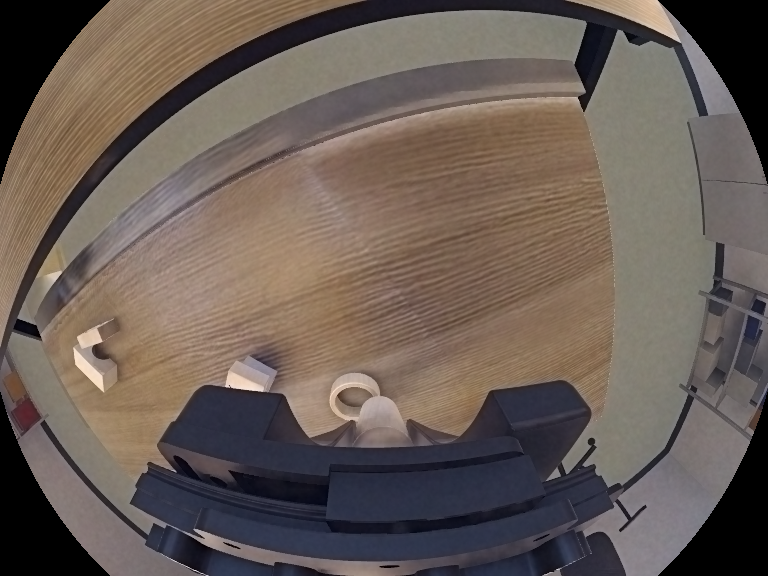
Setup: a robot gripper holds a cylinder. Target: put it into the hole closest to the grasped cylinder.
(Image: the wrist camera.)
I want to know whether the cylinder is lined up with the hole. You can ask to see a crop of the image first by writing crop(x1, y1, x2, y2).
crop(280, 370, 470, 560)
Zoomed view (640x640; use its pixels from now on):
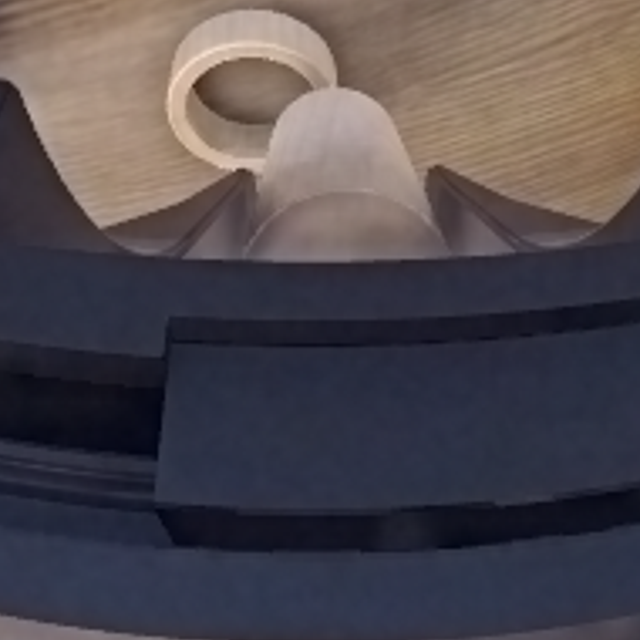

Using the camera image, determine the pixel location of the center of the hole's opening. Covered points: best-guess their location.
(252, 112)

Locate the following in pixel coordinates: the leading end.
(334, 149)

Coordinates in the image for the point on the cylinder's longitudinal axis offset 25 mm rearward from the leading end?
(336, 175)

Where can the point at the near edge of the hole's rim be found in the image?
(249, 57)

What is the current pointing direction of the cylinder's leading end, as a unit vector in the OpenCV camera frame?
[-0.03, 0.24, 0.97]

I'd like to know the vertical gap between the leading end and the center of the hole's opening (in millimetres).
13.8

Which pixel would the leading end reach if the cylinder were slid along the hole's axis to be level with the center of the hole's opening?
(331, 113)

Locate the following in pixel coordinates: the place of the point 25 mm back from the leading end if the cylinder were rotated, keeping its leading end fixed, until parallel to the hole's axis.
(341, 224)

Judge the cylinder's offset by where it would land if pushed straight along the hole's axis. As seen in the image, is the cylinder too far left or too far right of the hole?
Too far right

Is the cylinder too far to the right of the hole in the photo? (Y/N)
Y

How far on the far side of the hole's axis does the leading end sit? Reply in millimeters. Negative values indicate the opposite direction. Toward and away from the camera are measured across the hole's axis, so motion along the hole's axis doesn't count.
0.8

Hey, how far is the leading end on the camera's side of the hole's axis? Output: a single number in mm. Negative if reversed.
-0.8

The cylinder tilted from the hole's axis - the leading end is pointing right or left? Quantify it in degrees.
2° right

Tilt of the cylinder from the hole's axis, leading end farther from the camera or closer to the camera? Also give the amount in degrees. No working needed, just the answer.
28° farther

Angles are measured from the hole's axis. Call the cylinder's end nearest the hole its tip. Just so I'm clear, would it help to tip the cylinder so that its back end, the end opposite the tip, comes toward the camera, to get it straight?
No

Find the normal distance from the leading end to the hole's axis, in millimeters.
19.3
